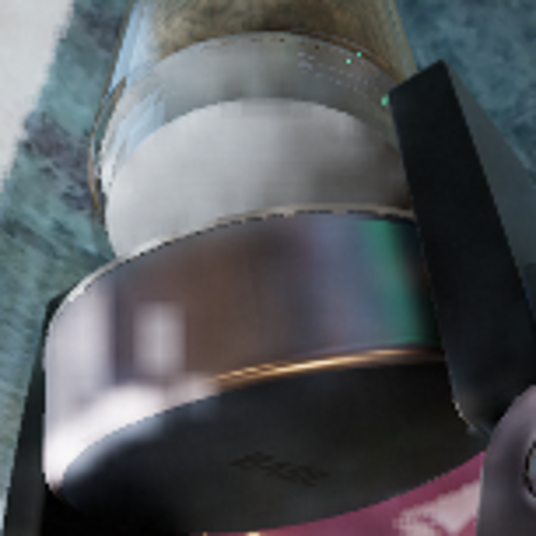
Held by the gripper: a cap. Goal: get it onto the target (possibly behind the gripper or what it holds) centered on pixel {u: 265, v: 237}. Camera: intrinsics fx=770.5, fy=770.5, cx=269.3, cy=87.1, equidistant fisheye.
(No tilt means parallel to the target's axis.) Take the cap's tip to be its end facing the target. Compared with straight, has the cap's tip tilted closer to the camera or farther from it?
Closer to the camera.
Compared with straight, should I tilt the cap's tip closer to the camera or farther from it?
Farther from the camera.
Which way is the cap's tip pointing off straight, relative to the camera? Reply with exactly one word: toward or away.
toward
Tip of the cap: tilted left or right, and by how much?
Left by 10°
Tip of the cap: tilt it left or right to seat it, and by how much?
Right by 10°
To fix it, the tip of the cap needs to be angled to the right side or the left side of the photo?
It needs to be angled to the right side.
